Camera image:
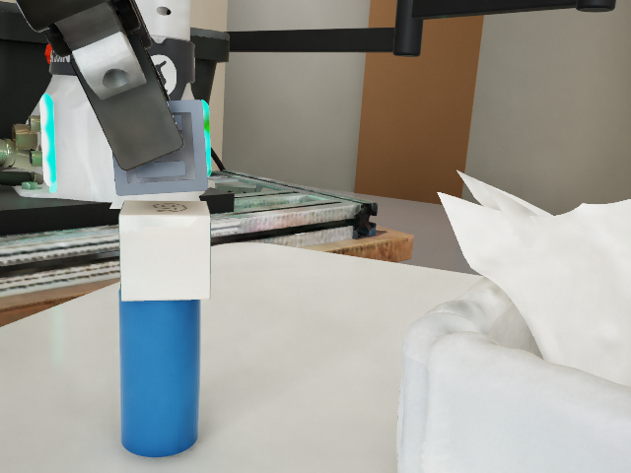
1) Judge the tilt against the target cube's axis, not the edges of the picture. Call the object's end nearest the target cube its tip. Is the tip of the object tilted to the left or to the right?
The tip is tilted to the right.

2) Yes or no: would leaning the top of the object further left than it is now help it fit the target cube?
no

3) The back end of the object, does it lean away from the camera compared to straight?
Yes

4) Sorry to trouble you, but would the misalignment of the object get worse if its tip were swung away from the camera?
No

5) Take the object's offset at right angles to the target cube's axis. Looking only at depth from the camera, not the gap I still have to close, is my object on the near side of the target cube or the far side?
It's on the far side.

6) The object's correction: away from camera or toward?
Toward the camera.
